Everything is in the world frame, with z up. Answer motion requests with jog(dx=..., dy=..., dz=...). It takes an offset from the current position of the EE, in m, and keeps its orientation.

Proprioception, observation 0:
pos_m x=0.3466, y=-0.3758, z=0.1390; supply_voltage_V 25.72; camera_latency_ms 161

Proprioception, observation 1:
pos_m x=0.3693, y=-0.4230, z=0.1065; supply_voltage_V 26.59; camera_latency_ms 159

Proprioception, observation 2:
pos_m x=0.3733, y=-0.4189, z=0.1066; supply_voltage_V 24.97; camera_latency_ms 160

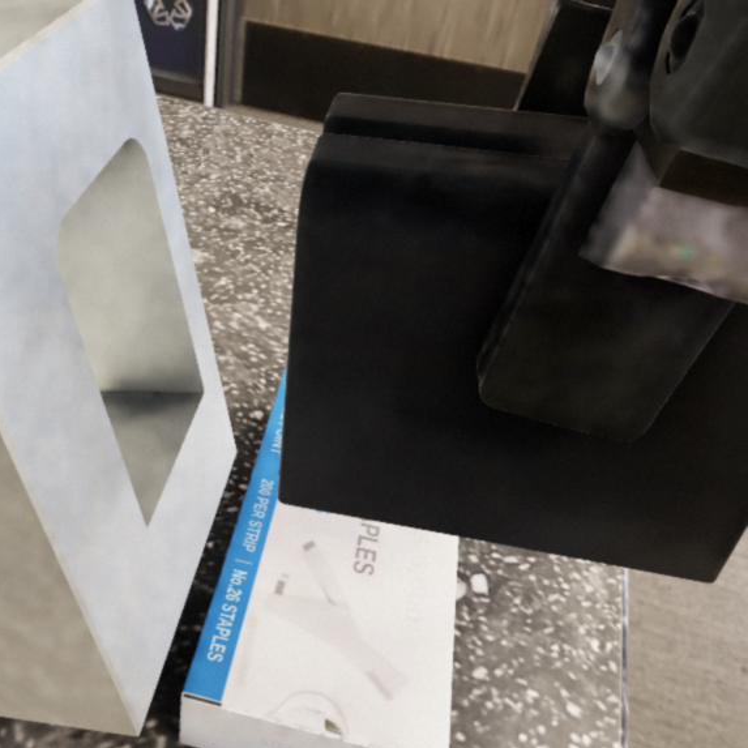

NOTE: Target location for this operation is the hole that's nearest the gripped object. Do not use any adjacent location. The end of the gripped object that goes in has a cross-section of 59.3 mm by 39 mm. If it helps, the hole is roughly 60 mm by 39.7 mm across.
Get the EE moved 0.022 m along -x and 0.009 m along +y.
jog(dx=-0.0220, dy=0.0090, dz=0.0000)
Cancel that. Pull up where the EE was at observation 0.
x=0.3466, y=-0.3758, z=0.1390
